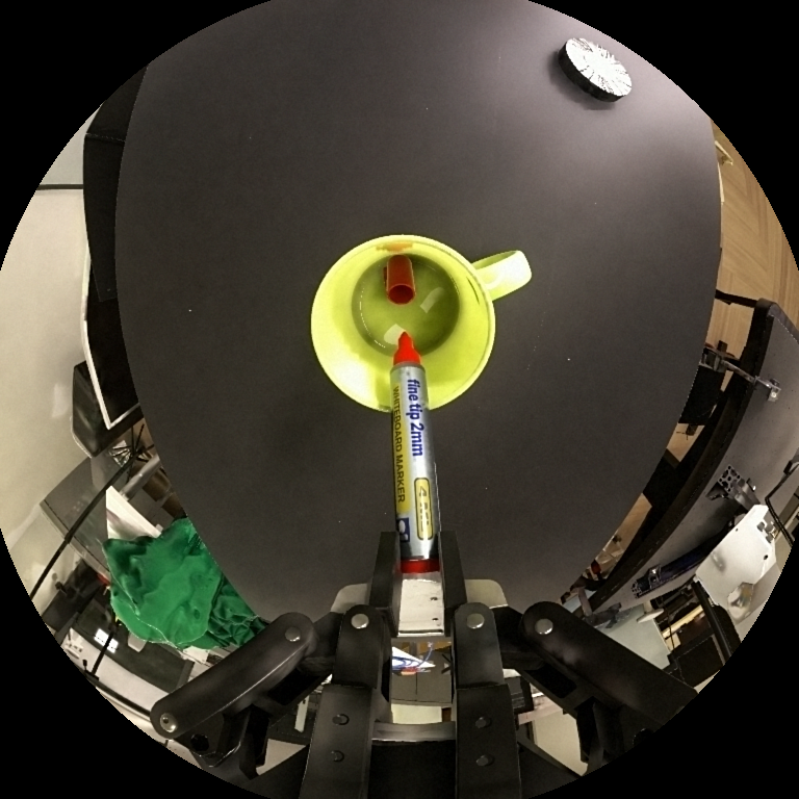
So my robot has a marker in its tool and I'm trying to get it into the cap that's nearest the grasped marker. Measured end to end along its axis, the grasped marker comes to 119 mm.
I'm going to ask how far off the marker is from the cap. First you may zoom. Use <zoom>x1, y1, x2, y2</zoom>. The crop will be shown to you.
<zoom>330, 260, 480, 410</zoom>
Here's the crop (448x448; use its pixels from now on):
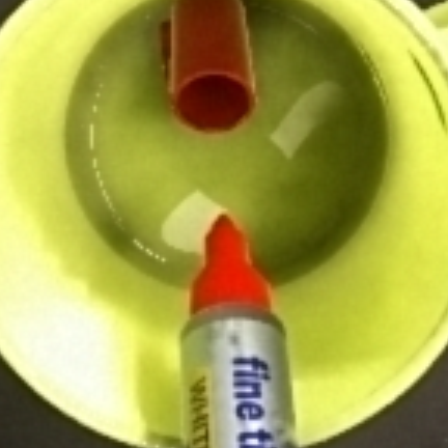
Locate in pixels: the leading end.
(222, 215)
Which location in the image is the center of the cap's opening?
(213, 102)
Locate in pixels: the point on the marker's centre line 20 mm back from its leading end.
(229, 301)
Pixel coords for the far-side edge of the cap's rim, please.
(215, 129)
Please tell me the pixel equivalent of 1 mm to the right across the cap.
4.8
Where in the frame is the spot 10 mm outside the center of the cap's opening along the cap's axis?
(215, 134)
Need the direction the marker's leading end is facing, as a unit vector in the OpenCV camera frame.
[-0.05, -0.87, 0.48]
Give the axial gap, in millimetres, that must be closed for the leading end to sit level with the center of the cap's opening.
31.7 mm
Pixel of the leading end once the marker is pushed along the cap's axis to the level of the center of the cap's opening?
(215, 103)
